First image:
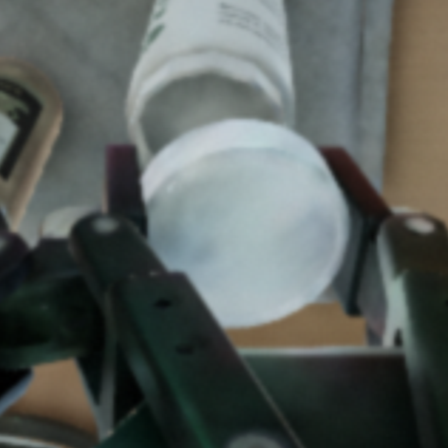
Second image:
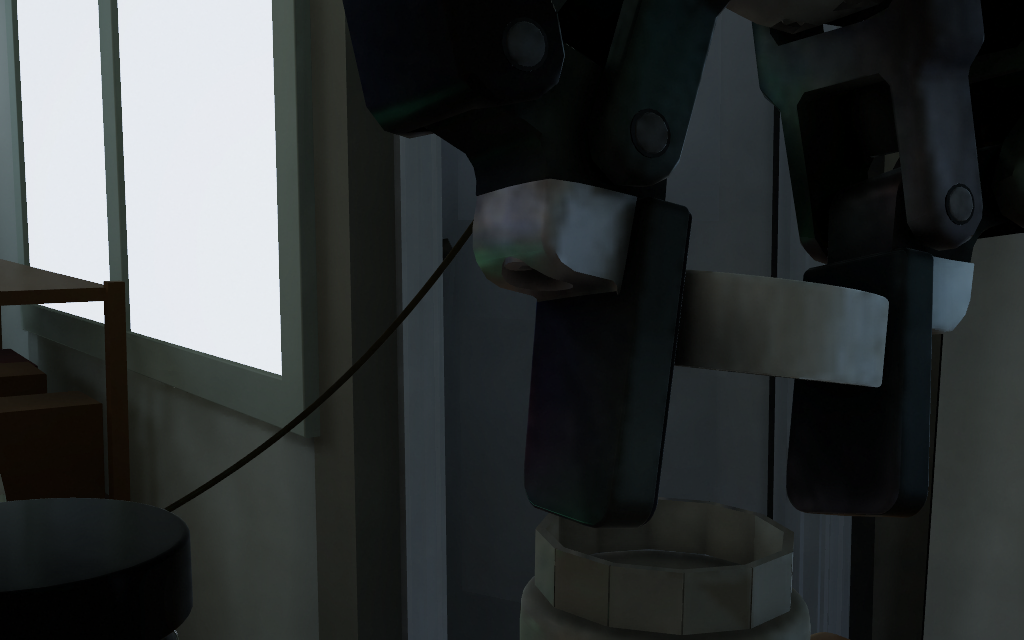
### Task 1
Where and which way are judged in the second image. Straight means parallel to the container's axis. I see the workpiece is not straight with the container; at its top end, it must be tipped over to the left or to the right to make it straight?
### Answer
It must be tipped to the left.

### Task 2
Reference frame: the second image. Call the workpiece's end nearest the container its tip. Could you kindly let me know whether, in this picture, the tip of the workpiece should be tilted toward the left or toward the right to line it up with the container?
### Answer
The tip should be tilted toward the right.

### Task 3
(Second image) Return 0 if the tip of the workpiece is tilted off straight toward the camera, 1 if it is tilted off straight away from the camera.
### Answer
0

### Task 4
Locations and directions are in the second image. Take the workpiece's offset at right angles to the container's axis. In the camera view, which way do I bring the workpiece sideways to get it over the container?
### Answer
To the left

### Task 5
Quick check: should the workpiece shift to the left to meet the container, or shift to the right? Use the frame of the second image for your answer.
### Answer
It should shift to the left.

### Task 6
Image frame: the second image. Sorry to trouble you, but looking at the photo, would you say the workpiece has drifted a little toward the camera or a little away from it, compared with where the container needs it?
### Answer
away
